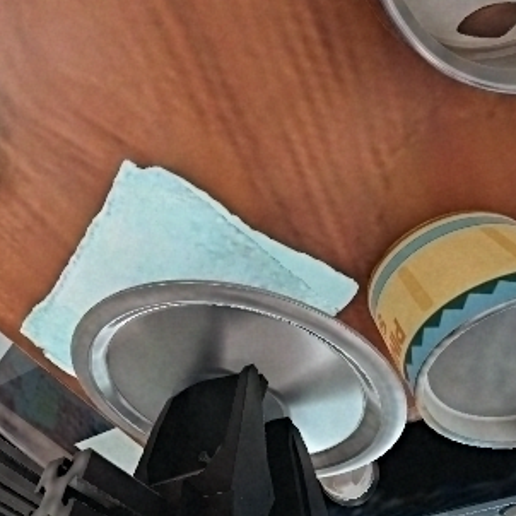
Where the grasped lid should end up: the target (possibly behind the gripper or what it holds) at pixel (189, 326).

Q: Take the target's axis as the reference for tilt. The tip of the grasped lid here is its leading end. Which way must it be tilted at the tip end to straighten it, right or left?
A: left

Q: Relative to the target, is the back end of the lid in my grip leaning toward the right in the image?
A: No

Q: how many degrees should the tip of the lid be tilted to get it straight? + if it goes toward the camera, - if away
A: -9°

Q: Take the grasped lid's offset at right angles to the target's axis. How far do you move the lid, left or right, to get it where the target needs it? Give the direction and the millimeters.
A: 17 mm left

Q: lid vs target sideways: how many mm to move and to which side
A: 17 mm, left

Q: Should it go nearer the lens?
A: No

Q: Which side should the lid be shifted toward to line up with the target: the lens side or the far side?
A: the far side

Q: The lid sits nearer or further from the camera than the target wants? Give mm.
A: Nearer, 13 mm.
